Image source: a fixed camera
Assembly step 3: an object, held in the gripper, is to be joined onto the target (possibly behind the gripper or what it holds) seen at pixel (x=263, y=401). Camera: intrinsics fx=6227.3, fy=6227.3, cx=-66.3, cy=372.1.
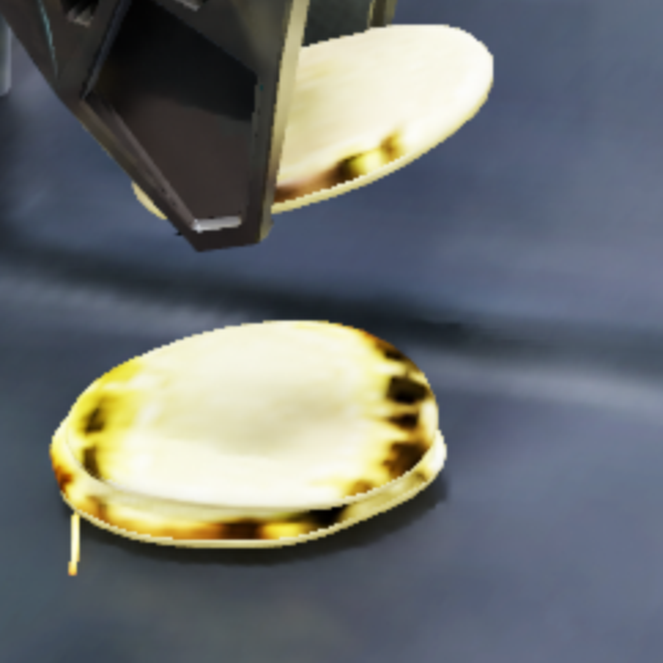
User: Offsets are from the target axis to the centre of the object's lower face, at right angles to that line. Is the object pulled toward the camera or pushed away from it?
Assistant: pulled
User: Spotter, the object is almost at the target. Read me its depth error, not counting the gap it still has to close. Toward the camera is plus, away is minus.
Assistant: +1 mm
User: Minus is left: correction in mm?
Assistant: -6 mm
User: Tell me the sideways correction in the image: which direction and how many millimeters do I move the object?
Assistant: Left, 6 mm
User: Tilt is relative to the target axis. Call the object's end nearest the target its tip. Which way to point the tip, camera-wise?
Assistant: Away from the camera.
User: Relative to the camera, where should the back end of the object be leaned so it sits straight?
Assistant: Toward the camera
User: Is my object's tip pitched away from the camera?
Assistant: No.
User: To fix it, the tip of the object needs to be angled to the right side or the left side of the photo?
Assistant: It needs to be angled to the left side.
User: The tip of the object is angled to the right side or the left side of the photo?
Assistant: It is angled to the right side.
